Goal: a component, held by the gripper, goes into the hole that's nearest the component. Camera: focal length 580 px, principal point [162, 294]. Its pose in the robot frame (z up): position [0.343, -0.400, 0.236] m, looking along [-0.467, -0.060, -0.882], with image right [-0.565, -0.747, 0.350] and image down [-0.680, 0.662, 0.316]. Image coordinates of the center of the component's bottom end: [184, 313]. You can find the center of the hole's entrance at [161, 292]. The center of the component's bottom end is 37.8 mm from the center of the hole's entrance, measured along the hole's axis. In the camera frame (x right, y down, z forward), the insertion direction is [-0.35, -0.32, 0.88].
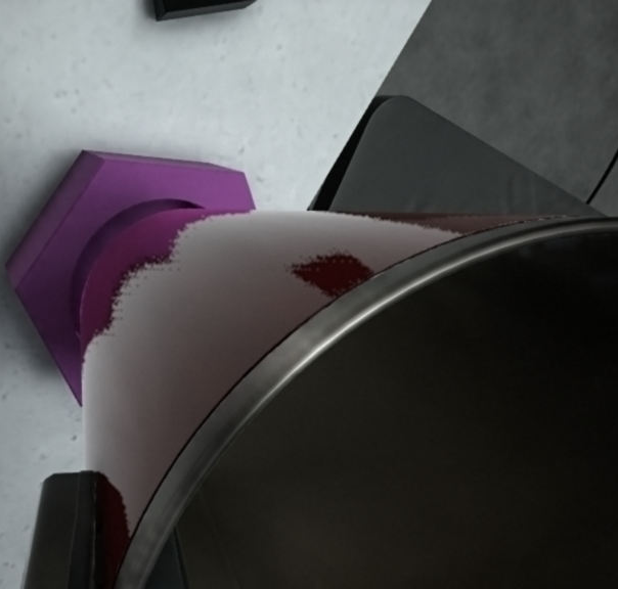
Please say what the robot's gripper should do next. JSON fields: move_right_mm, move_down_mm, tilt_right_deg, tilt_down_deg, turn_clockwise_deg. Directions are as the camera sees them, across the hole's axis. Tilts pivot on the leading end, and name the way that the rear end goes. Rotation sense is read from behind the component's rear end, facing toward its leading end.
{"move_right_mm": 5.9, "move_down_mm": 5.8, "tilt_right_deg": 8, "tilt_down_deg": 7, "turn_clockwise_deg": 0}

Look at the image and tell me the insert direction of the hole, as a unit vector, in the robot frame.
[0.00, 0.00, -1.00]

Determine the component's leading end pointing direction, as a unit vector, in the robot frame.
[-0.18, -0.04, -0.98]

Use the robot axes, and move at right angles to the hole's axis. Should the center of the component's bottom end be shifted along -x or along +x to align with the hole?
-x

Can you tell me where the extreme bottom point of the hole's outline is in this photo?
[161, 375]

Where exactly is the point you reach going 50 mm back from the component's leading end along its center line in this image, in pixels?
[234, 362]

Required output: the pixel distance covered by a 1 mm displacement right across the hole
2.4

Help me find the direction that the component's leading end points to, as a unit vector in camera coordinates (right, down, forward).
[-0.21, -0.21, 0.95]

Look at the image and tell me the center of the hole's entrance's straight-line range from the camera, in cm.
22.9 cm

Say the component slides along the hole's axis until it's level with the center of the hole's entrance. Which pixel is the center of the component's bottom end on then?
[147, 279]
